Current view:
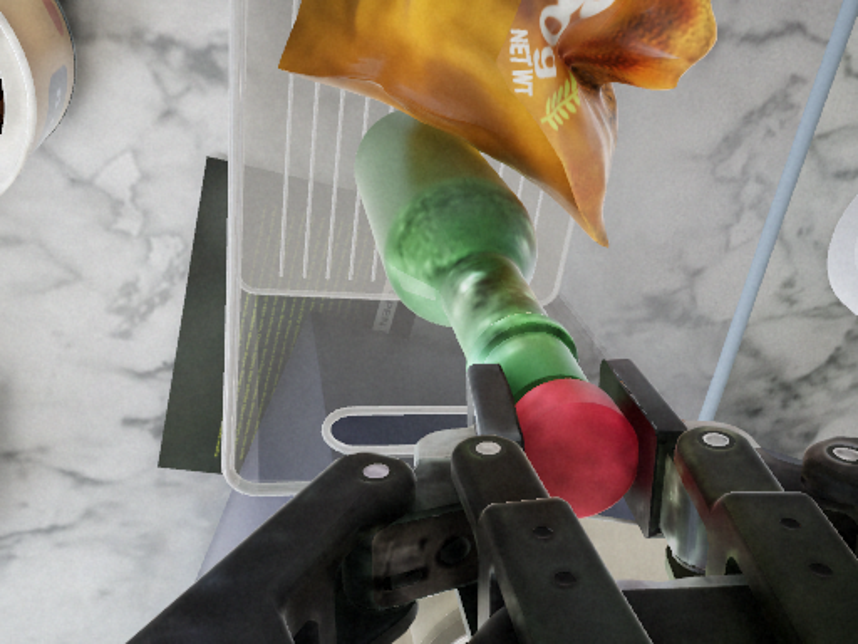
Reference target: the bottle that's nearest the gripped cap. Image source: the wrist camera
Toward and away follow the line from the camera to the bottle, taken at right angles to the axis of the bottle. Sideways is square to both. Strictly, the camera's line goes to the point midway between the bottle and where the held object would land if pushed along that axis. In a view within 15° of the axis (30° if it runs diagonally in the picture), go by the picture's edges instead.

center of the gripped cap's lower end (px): [562, 433]
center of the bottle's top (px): [550, 417]
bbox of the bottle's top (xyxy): [501, 374, 598, 457]
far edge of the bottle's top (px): [569, 450]
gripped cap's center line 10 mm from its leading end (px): [574, 455]
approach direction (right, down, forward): [-0.19, -0.48, 0.86]
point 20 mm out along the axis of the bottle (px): [585, 479]
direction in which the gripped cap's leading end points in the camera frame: [-0.07, -0.28, 0.96]
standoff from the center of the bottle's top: 6.2 mm
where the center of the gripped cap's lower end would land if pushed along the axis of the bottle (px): [552, 416]

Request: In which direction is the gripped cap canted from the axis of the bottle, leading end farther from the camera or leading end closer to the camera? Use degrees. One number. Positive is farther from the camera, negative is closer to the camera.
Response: +14

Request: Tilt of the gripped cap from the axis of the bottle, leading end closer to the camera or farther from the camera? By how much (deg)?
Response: farther, 14 degrees

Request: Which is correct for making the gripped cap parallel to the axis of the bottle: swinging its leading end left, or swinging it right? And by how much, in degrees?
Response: 0 degrees

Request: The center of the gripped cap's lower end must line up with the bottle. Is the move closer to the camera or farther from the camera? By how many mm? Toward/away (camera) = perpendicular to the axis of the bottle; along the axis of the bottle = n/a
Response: farther, 0.1 mm
